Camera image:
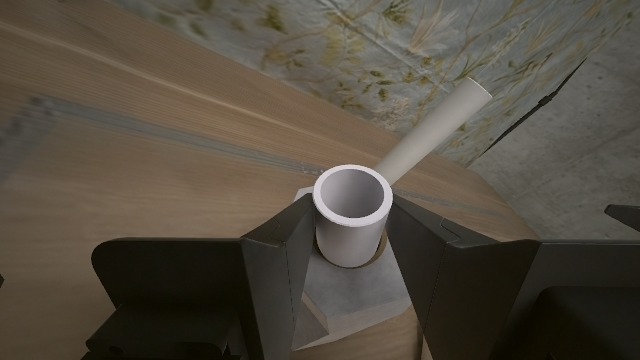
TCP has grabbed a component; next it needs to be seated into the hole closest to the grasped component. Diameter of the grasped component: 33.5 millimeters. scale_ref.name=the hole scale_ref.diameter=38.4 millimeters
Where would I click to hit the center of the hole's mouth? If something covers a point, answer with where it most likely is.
(348, 230)

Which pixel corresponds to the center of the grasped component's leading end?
(347, 237)

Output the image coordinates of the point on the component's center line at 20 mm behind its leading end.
(349, 217)

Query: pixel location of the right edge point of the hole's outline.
(382, 234)

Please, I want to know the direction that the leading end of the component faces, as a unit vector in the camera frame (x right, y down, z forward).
[0.04, 0.67, 0.74]

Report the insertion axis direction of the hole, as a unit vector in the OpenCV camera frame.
[0.06, 0.67, 0.74]

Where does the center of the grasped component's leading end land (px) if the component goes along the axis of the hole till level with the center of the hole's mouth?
(346, 239)

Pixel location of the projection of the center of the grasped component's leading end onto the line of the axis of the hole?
(348, 228)

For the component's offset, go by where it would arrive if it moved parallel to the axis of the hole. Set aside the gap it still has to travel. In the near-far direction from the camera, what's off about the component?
It's too near the camera.

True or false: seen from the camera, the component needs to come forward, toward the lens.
False
